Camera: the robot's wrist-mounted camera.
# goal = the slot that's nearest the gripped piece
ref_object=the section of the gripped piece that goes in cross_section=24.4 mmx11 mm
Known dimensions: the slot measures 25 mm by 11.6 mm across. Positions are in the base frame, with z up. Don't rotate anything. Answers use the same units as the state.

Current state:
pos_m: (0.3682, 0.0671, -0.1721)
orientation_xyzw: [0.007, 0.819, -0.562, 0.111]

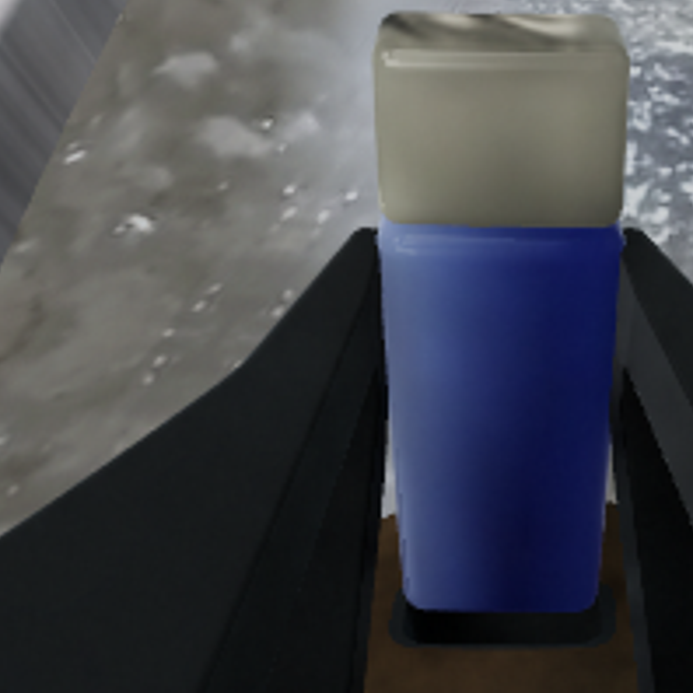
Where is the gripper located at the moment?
(0.3682, 0.0671, -0.1721)
